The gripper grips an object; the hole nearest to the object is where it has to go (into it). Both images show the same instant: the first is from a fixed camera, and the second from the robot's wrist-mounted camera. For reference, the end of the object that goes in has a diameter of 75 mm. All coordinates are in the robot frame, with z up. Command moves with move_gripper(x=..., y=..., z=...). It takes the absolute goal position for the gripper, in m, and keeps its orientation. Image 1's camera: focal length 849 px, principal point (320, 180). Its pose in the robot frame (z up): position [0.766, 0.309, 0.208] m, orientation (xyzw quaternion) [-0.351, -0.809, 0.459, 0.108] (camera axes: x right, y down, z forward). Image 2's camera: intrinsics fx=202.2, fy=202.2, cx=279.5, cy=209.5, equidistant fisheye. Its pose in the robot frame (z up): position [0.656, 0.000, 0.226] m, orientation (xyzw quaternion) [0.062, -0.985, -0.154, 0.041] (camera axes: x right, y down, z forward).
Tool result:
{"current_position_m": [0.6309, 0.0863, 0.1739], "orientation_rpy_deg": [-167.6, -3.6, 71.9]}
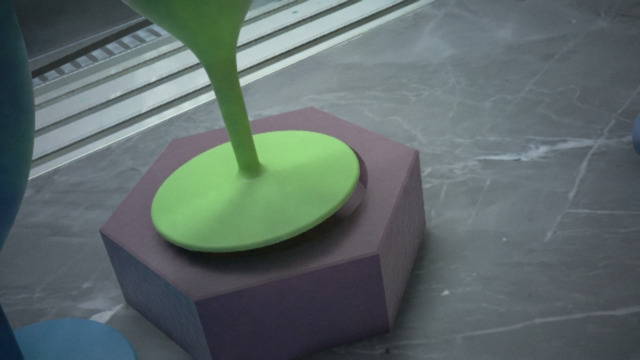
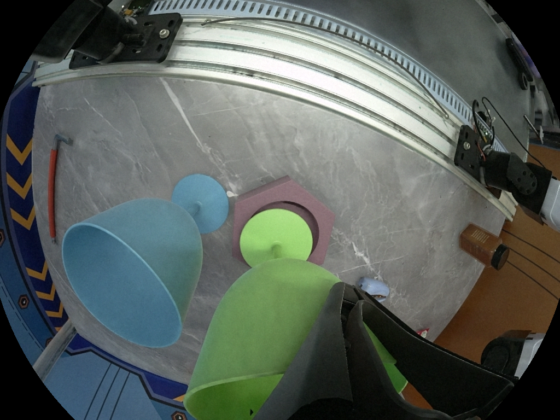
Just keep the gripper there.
move_gripper(x=0.6309, y=0.0863, z=0.1739)
